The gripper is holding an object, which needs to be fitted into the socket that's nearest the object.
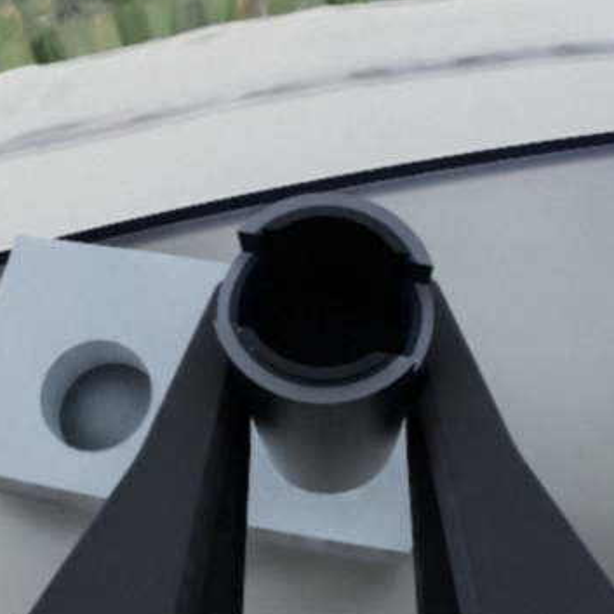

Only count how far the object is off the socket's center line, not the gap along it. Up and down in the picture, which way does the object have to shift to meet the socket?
Up
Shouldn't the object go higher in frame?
Yes
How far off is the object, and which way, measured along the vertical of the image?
5 mm toward the bottom
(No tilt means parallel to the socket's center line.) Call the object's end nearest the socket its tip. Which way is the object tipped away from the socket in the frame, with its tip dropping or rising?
rising
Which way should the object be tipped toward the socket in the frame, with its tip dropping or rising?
dropping
